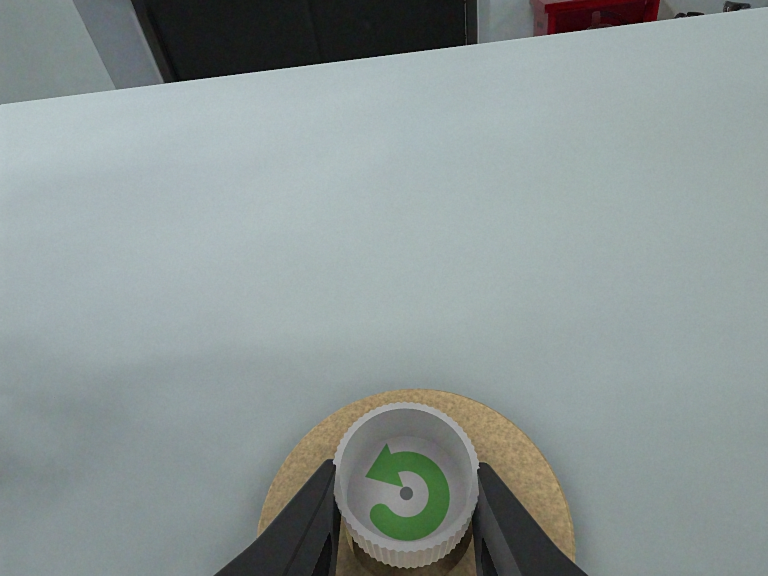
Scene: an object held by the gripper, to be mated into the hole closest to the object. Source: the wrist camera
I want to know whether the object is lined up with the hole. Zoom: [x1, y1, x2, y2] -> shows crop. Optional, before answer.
[330, 366, 540, 576]
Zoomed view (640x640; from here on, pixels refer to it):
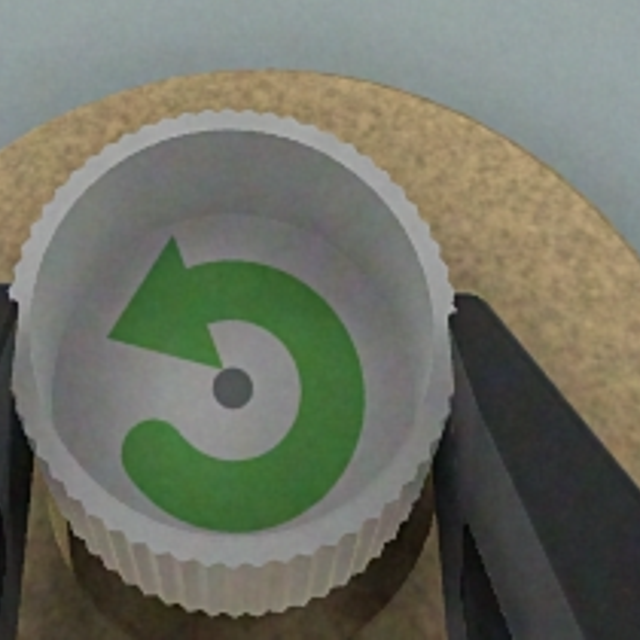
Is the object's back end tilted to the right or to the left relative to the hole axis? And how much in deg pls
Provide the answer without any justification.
3° right
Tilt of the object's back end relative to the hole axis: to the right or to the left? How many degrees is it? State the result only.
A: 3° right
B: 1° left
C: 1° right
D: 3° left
A
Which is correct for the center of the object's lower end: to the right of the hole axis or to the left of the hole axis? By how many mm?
0.3 mm right
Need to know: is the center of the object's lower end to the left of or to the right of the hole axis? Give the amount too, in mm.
0.3 mm right
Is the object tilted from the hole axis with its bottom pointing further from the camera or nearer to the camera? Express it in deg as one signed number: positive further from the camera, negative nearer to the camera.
9
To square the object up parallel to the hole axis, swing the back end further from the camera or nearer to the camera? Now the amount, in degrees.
9° further
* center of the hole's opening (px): [239, 448]
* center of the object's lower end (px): [232, 396]
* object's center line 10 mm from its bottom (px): [231, 350]
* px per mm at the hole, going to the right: 12.2
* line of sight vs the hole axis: 25°
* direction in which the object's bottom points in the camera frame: [0.04, 0.67, 0.74]
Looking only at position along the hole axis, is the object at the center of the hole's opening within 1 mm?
no
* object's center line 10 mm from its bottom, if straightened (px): [218, 331]
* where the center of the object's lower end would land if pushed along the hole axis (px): [243, 444]
